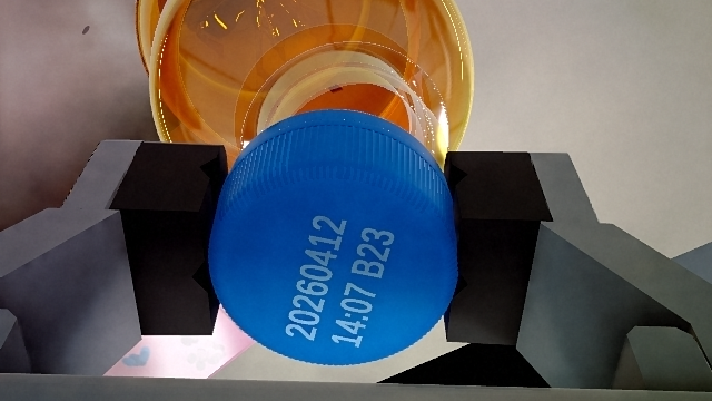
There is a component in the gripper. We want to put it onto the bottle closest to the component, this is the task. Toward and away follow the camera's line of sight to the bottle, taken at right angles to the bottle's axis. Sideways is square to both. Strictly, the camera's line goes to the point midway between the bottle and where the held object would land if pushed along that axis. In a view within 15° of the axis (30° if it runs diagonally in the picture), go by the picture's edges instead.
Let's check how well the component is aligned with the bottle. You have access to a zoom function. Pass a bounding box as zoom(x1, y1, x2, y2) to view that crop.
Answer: zoom(80, 11, 470, 401)
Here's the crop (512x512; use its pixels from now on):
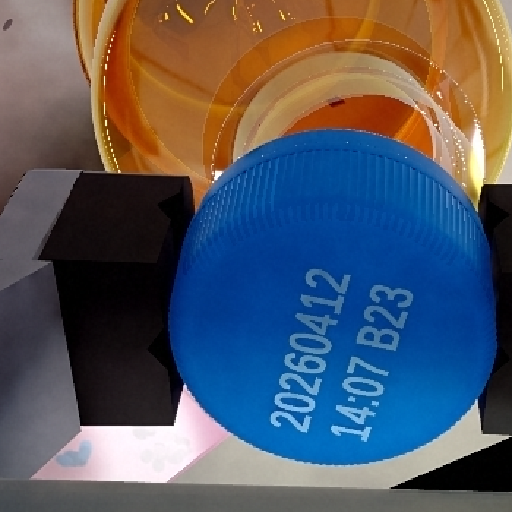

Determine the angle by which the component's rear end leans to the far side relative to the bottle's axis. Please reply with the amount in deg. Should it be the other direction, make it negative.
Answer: 0

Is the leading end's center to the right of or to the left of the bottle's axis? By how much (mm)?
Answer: left, 5 mm

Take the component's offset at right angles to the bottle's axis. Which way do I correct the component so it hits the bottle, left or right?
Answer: right

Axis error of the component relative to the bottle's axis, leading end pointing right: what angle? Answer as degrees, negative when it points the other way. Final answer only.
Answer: 14

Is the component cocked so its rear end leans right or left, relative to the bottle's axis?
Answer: left

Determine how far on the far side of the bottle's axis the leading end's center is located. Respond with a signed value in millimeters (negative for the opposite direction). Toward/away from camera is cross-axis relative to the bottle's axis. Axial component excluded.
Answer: -2

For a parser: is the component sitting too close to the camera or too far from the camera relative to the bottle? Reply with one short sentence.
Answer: It is too close to the camera.

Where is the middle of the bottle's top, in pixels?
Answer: (357, 190)

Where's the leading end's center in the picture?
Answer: (338, 261)

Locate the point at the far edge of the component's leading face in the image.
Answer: (393, 370)

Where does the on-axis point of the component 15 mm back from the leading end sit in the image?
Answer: (330, 359)

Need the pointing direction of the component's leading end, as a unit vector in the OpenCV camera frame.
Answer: [0.02, -0.52, 0.85]

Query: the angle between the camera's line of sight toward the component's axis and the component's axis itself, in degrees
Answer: 32°

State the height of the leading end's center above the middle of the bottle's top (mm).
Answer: 17 mm

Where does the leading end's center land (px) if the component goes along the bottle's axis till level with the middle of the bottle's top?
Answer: (309, 193)

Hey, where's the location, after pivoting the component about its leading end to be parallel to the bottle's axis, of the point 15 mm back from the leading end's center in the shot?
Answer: (372, 342)
